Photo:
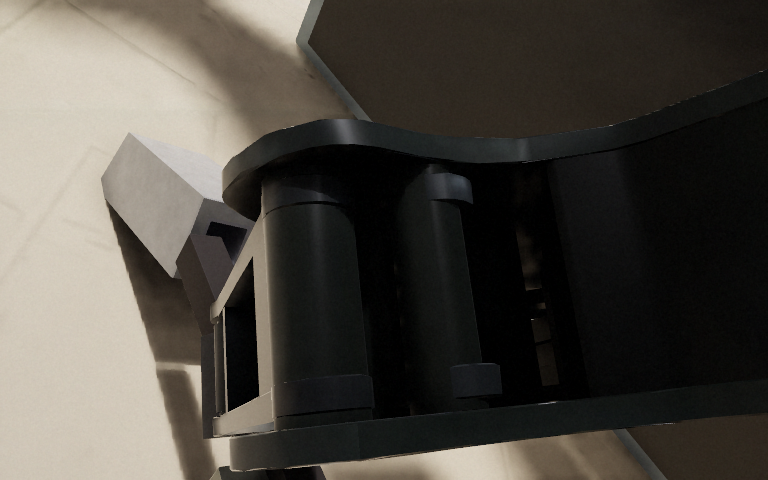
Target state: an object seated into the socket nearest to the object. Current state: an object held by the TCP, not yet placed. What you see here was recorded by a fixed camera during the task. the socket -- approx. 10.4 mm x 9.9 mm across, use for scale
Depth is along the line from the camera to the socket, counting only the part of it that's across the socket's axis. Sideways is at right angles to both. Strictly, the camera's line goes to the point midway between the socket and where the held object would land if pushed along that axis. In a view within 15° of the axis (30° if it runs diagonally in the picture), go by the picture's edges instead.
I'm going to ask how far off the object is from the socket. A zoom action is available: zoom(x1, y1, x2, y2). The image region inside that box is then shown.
zoom(80, 140, 250, 310)
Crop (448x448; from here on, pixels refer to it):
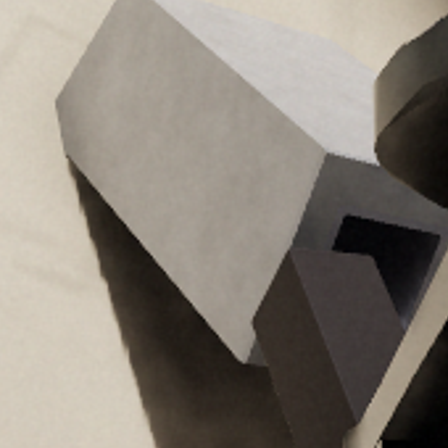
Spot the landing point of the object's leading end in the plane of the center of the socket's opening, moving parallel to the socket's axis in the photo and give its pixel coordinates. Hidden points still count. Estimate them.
(298, 274)
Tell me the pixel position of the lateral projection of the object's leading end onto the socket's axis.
(386, 290)
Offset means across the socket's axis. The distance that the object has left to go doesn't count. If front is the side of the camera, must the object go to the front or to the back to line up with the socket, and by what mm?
To the back, 5.6 mm.
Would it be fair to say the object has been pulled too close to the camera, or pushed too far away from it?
pulled
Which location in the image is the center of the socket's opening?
(373, 278)
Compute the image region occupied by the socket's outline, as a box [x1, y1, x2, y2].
[303, 213, 442, 338]
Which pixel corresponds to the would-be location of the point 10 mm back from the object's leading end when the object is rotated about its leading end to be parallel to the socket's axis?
(360, 337)
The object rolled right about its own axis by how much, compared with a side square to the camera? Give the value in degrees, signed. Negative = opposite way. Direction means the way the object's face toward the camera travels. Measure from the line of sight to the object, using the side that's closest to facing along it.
35
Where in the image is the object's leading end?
(311, 286)
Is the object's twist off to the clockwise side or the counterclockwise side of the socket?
counterclockwise
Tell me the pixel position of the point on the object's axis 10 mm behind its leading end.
(344, 373)
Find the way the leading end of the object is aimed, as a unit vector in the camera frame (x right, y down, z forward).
[-0.43, -0.70, 0.57]
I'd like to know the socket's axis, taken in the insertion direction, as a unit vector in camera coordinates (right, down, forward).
[-0.60, -0.40, 0.70]
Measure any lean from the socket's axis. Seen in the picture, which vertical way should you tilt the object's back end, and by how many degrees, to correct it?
Up, 17°
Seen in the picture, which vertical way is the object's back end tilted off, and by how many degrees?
Down, 17°
